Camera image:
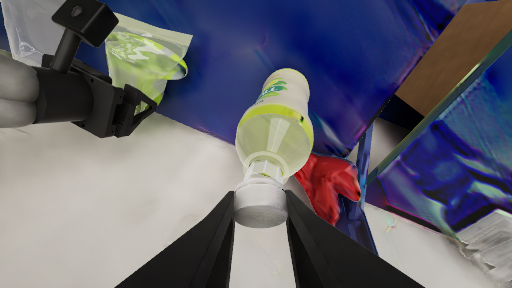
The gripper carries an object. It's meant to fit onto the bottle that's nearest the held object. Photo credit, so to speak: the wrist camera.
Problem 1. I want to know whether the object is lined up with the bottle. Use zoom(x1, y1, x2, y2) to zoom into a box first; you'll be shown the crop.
zoom(200, 140, 300, 240)
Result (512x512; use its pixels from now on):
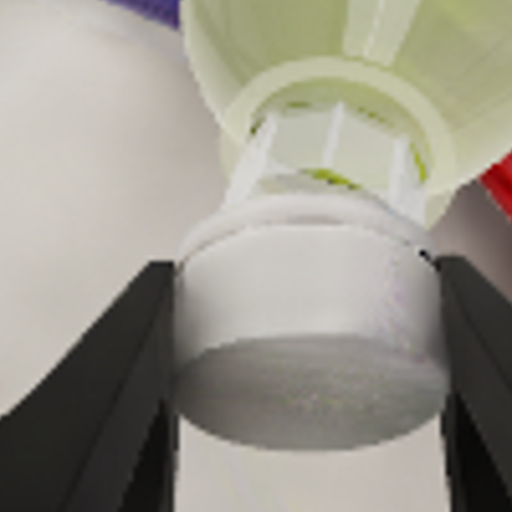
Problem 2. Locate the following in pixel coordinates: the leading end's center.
(307, 268)
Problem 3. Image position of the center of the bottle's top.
(318, 237)
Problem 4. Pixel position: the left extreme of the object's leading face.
(175, 260)
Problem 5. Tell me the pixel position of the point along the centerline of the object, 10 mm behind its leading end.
(308, 349)
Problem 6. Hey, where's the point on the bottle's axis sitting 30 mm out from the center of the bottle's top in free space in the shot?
(268, 454)
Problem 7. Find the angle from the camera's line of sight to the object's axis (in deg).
59
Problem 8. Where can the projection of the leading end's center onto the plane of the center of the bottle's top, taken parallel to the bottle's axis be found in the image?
(314, 236)
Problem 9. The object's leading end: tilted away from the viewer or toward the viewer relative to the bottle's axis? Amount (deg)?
12 degrees toward
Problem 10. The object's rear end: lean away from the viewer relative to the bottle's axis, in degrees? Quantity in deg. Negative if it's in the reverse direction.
12
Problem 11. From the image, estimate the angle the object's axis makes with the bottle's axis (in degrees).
17
